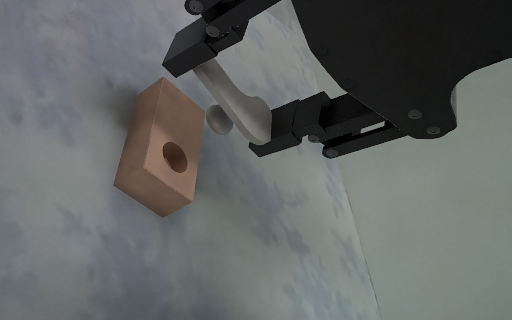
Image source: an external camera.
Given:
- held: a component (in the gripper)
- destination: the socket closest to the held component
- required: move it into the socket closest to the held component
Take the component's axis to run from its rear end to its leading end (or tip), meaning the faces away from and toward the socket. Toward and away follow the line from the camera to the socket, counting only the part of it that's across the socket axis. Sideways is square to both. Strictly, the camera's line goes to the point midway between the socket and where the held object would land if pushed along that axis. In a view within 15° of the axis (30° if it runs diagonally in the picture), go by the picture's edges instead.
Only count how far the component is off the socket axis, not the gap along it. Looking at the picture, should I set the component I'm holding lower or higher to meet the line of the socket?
lower

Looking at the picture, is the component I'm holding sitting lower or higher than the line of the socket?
higher

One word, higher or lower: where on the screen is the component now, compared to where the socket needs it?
higher
